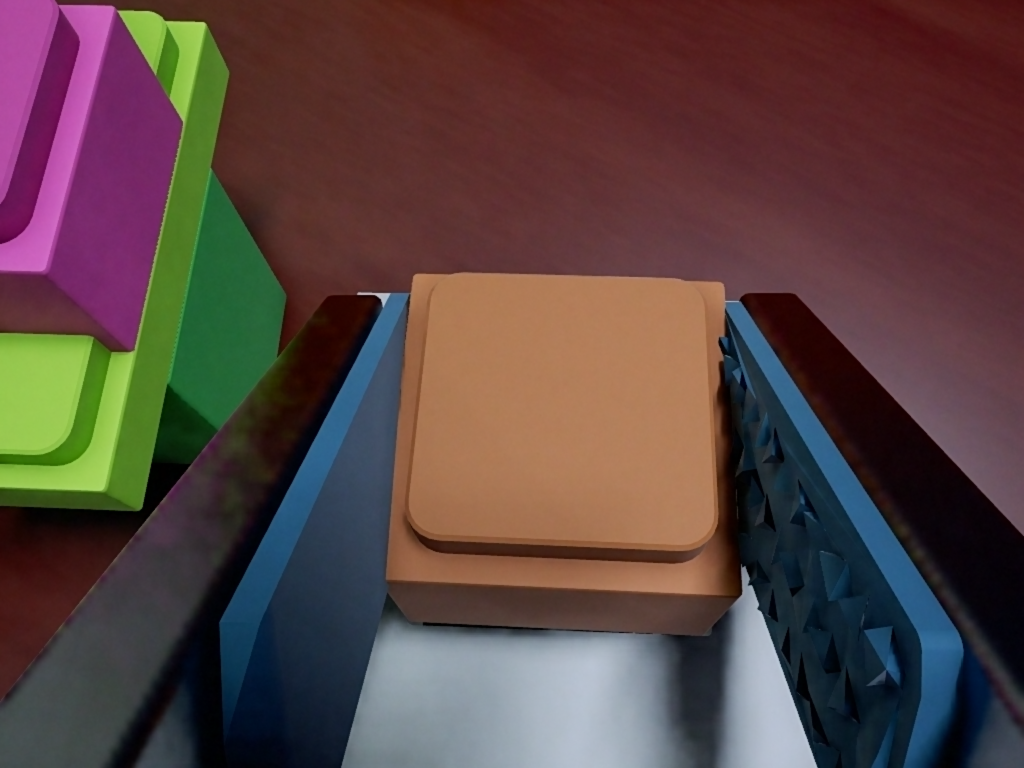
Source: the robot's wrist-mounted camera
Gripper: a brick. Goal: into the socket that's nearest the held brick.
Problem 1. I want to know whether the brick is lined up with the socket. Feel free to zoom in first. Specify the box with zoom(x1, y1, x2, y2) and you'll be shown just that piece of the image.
zoom(290, 190, 820, 720)
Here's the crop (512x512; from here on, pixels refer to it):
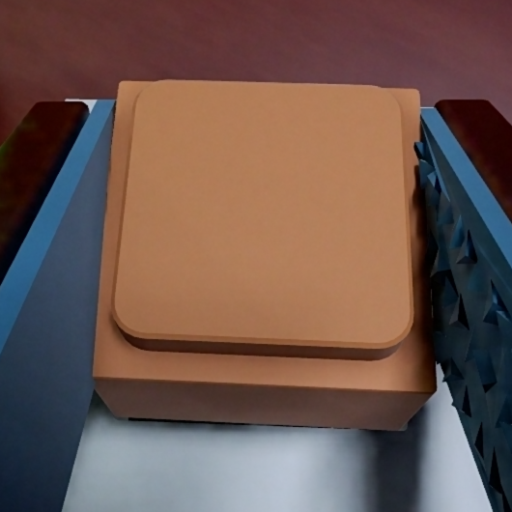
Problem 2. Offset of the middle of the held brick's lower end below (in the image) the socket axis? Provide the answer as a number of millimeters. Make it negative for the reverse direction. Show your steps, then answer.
Leading end at (260, 286), socket at (261, 282)
Gap along the axis ≈ 6.6 mm
Pushed straight in, it lands at (259, 299)
Its miss has a component of 17.4 px toward the bottom of the picture
Scale that way ≈ 7.8 px/mm
Offset = 17.4 / 7.8 = 2.2 mm
=> 2.2
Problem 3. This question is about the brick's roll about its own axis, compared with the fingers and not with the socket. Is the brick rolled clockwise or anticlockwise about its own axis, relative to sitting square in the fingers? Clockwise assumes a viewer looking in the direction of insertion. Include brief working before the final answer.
Across its leading end, its midline runs from (126, 280) to (396, 291)
Square in the fingers, that would run from (126, 286) to (396, 286)
So it's rolled about 2° clockwise
=> Clockwise
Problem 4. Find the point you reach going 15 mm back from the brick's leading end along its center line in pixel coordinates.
(262, 237)
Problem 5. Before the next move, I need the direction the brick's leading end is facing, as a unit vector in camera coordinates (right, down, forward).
[0.03, 0.43, 0.90]
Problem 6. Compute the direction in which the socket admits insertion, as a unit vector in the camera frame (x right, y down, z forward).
[0.03, 0.36, 0.93]
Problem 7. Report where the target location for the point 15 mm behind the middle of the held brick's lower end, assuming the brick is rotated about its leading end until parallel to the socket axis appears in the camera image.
(264, 248)
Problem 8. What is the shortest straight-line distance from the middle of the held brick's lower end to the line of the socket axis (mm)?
2.3
